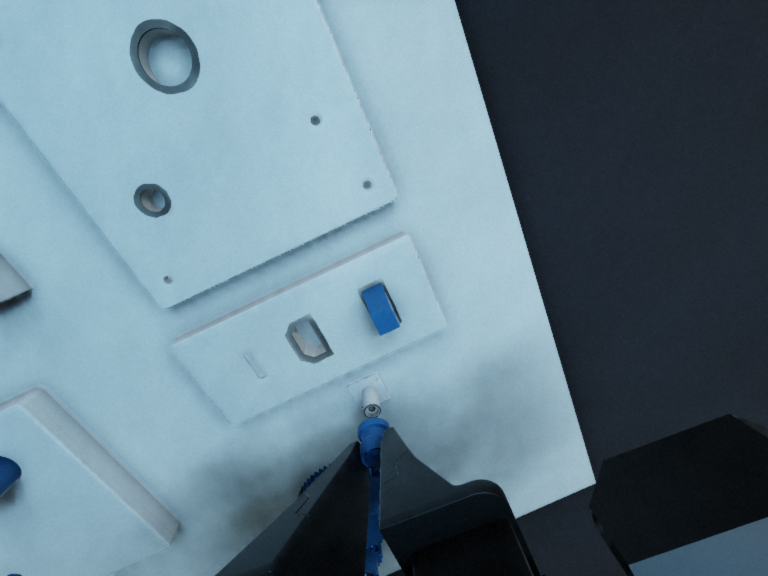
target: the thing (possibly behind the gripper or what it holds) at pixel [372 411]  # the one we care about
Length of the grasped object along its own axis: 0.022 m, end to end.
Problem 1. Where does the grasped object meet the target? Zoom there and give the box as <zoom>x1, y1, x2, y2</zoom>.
<zoom>320, 360, 440, 480</zoom>
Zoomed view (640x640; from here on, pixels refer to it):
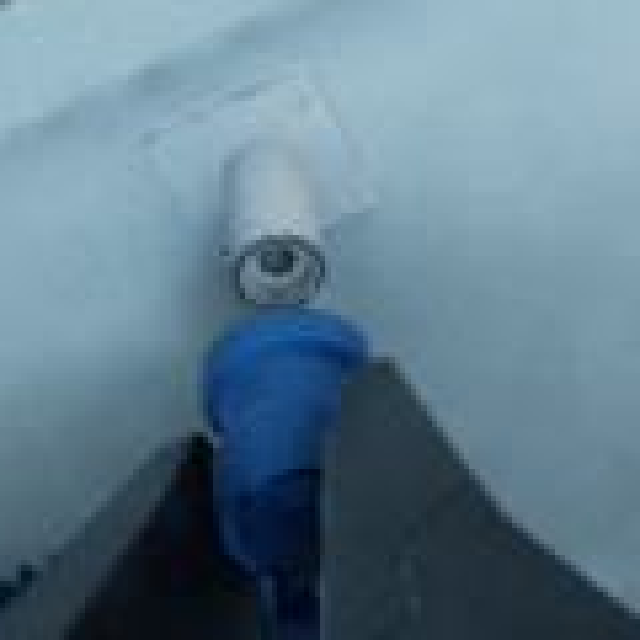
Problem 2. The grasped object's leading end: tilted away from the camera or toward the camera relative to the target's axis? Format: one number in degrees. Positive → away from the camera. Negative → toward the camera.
-8
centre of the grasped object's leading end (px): (285, 365)
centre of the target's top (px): (279, 276)
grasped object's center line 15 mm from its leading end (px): (304, 522)
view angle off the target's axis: 39 degrees
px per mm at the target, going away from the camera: 9.0
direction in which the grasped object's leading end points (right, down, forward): [-0.12, -0.46, 0.88]
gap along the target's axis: 11.9 mm
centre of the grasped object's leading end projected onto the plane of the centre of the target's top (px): (272, 272)
